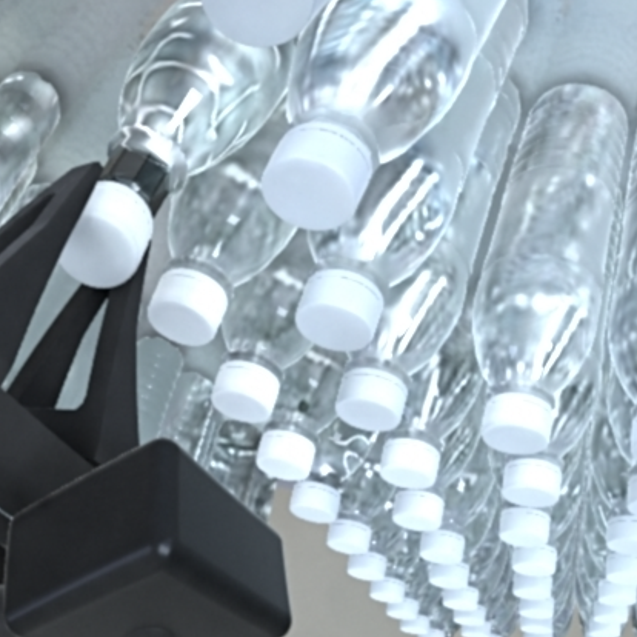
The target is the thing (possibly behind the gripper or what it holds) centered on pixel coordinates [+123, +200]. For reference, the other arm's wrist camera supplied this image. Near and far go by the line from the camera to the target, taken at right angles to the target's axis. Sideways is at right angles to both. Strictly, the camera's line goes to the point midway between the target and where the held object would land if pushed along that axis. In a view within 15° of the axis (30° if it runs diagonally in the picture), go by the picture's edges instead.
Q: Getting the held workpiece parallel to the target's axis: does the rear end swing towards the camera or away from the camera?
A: Away
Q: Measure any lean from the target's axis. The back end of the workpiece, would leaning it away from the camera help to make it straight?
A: Yes
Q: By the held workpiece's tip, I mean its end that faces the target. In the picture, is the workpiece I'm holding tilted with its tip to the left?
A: Yes
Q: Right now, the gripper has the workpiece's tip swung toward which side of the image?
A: Left
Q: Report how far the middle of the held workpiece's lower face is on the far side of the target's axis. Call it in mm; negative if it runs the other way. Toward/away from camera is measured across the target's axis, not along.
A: 1.6
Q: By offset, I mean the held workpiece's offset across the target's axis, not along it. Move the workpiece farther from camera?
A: No
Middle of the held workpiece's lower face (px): (111, 219)
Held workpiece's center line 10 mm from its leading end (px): (99, 242)
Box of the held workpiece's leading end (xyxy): [70, 180, 153, 255]
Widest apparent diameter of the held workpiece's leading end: 86 px
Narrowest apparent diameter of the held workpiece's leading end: 72 px
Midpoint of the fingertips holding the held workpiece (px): (114, 203)
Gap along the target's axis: 6.6 mm
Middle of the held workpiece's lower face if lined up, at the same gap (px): (113, 217)
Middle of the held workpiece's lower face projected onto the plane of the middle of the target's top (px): (121, 202)
